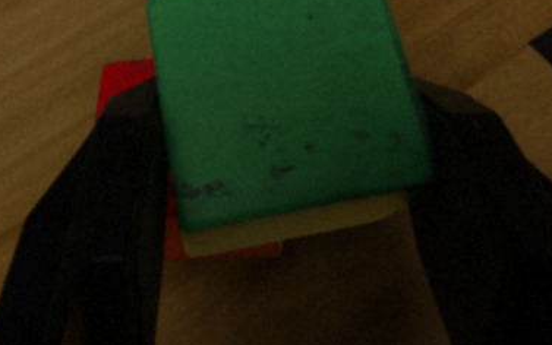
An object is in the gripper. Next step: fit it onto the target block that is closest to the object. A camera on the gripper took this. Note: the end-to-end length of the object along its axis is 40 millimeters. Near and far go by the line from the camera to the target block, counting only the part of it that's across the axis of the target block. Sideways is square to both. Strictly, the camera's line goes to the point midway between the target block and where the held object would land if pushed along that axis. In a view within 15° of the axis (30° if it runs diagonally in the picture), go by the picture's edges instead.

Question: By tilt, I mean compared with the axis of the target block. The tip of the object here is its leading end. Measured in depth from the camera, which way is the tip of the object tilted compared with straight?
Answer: Away from the camera
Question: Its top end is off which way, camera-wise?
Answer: Toward the camera.
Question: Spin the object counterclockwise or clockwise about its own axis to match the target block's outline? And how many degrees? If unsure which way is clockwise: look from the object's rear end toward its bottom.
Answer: Clockwise, 10°
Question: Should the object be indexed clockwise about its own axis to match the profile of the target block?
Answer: Yes
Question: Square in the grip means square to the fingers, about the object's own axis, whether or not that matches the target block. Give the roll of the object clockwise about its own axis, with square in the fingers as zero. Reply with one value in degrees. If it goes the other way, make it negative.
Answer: -10
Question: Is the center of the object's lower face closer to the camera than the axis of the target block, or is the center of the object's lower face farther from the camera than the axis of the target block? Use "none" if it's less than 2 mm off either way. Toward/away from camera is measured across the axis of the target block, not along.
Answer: Closer
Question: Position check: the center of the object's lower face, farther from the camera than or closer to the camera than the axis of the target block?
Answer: Closer
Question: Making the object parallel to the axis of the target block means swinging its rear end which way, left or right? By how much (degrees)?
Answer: Left, 7°
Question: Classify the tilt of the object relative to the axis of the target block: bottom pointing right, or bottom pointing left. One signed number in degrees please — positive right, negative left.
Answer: -7
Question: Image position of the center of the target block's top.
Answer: (173, 129)
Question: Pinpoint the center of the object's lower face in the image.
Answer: (266, 141)
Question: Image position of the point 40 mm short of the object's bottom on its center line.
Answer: (286, 76)
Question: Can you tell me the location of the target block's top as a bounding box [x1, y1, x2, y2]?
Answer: [79, 46, 262, 221]
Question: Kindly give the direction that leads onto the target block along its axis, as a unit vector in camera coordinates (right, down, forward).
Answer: [0.17, 0.55, 0.82]
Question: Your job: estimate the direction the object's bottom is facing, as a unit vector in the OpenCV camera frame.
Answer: [-0.04, 0.44, 0.90]
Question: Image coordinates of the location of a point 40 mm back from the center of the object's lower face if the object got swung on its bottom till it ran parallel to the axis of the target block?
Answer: (232, 46)
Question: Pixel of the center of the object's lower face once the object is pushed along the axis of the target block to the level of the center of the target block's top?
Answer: (271, 154)
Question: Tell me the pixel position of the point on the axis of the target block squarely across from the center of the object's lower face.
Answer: (165, 115)
